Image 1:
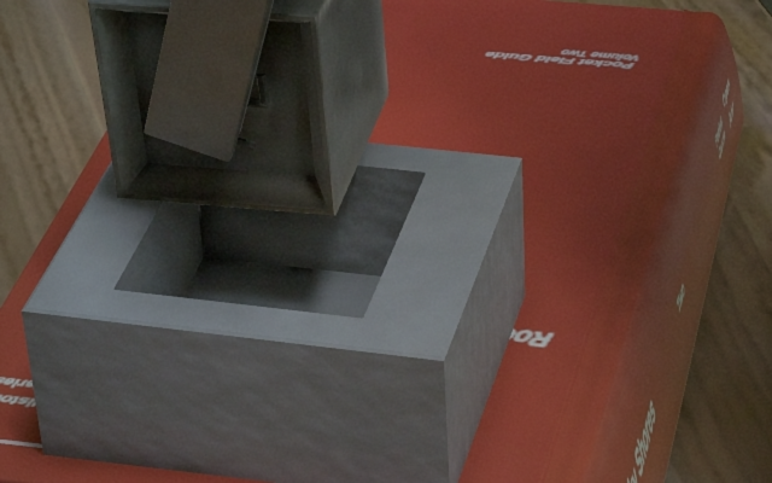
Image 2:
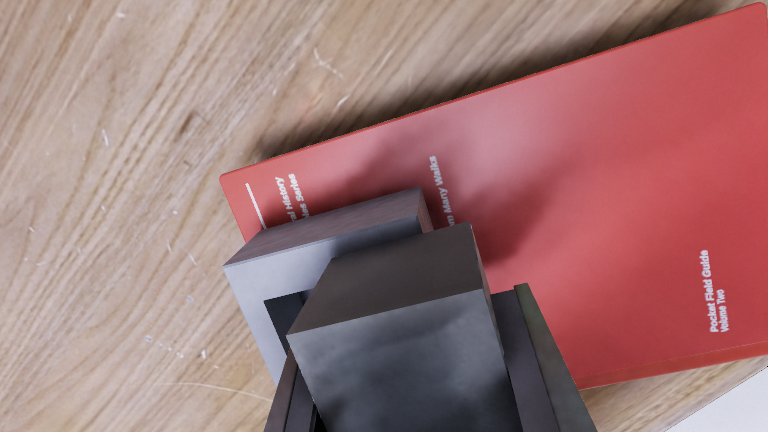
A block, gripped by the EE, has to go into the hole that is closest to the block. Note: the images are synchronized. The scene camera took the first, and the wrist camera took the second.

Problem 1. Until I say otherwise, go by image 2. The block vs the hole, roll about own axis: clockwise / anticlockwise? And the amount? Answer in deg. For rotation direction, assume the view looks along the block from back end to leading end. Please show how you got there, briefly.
Across its leading end, its midline runs from [354, 318] to [489, 286]
Matched to the hole, that would run from [353, 317] to [489, 287]
So it's rolled about 1° anticlockwise
So: Anticlockwise, 1°
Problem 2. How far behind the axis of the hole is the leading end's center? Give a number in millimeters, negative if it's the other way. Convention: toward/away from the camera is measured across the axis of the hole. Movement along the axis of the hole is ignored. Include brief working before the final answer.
Image 2: leading end at [419, 303], hole at [354, 346]
Image 1: leading end at [256, 144], hole at [273, 229]
Let g be the gap along the axis, d the offset away from image 2's camera, and s the offset to the right in image 2
s ≈ 22.2 mm
In image 2 it looks -22.2 mm out along the axis: 0.58 g + 0.81 d - 0.08 s = -22.2
In image 1 it looks 21.0 mm out along the axis: 0.82 g - 0.41 d + 0.4 s = 21.0
Solving: g = 1.6 mm, d = -26.4 mm
So: -26.4
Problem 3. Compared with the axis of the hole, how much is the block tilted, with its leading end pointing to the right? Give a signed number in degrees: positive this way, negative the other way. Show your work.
Leading end at [419, 303]
50 mm back along its center line: [411, 388]
If it were straight, that would be at [413, 391]
The difference has a component of 2.6 px to the left
At about 3.58 px/mm, that's 2.6 / 3.58 = 0.7 mm
Its back end leans asin(0.7 / 50) = 1° that way, so its leading end points to the right
So: 1
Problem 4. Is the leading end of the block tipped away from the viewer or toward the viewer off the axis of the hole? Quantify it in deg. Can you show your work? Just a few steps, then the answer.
If it were straight, the block would be seen about 29° from end-on
It's seen about 28° from end-on
Its back end leans 29 - 28 = 1° toward the viewer, so its leading end points away from the viewer
So: Away, 1°
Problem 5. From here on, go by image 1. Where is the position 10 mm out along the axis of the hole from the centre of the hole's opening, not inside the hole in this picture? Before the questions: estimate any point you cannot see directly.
[270, 194]
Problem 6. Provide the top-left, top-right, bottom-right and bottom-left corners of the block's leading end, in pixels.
[183, 78], [389, 92], [335, 216], [117, 198]
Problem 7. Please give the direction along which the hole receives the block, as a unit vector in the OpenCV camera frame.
[0.05, 0.82, 0.57]
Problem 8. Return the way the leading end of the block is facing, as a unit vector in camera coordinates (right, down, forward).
[0.07, 0.82, 0.58]
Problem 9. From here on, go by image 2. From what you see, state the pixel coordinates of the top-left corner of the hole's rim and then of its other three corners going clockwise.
[262, 300], [402, 266], [443, 391], [312, 416]
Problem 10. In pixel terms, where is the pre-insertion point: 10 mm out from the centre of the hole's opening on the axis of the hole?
[350, 361]
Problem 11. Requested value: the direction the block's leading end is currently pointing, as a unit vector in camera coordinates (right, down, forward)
[0.12, -0.30, 0.95]
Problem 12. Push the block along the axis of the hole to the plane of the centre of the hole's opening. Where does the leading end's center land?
[419, 301]
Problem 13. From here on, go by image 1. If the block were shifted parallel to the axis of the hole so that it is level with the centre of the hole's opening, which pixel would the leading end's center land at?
[256, 150]
